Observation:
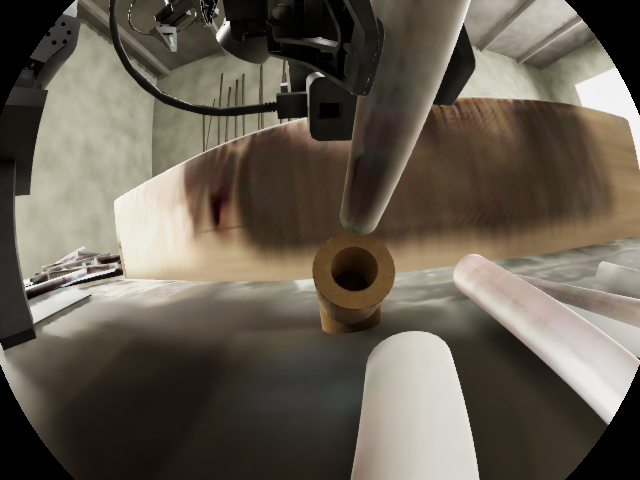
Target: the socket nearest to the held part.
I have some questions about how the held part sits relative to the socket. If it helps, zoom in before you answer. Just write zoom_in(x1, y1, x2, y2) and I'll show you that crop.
zoom_in(180, 0, 490, 310)
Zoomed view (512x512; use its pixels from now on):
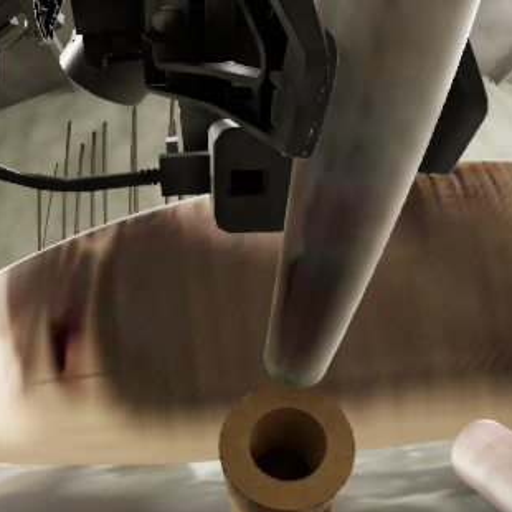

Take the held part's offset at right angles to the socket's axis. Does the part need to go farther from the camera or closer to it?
Closer to the camera, by 13.7 mm.

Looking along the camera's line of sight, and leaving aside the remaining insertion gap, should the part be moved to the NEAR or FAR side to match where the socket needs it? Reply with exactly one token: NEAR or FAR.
NEAR

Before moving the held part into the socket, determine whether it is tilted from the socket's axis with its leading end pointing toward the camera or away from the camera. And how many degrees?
5° toward

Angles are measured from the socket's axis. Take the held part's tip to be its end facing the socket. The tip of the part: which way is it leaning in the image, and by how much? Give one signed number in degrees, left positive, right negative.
6°

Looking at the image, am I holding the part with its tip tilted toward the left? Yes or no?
Yes

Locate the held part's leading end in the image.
(294, 364)

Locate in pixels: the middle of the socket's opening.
(288, 443)

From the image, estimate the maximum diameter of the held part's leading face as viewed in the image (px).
63

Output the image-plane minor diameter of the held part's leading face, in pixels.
49

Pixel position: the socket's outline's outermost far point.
(294, 408)

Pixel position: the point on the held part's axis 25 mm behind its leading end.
(323, 272)

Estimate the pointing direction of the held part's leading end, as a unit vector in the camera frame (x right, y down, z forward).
[-0.07, 0.53, 0.84]

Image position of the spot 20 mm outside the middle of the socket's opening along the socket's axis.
(297, 398)

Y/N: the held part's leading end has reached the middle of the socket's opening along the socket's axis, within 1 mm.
no

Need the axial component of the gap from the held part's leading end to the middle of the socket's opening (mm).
9.8

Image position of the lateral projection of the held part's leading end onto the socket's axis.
(292, 424)

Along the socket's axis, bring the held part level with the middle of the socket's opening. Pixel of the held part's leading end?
(290, 387)
